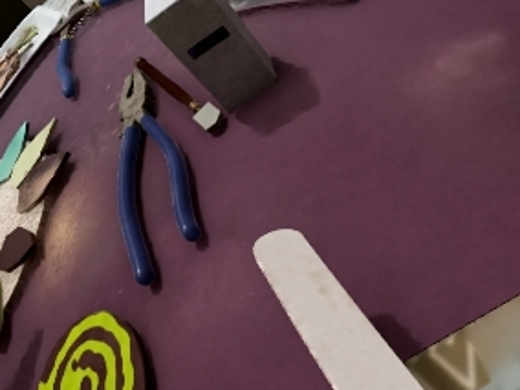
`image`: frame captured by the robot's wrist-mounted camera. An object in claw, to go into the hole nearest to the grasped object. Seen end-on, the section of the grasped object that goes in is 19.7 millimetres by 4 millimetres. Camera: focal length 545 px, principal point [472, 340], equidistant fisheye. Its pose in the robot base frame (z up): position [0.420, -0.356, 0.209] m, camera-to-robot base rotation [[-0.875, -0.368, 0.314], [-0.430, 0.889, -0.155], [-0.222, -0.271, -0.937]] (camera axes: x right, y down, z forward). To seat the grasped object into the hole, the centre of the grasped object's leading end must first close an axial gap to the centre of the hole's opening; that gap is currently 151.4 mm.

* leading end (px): [271, 236]
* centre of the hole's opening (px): [208, 42]
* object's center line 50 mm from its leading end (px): [317, 305]
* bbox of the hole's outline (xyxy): [187, 26, 229, 59]
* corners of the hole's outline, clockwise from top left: [187, 50], [222, 26], [229, 35], [195, 59]
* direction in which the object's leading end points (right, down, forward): [-0.56, -0.58, 0.59]
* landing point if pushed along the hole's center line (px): [217, 42]
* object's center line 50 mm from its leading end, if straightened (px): [309, 344]

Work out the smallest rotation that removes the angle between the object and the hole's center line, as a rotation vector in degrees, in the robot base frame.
[-10, -12, -15]

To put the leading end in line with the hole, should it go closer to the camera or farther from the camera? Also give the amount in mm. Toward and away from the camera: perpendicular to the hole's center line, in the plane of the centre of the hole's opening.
closer, 1 mm

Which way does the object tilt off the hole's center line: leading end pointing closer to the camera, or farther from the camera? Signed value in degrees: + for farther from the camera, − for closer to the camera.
20.3

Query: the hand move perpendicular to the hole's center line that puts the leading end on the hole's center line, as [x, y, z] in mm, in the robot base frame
[2.4, 3.2, 3.2]

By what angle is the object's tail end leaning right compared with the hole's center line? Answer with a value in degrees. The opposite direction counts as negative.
7.7

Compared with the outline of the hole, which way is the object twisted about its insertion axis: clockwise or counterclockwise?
It's twisted clockwise.

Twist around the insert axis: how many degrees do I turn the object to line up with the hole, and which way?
26.8°, counterclockwise
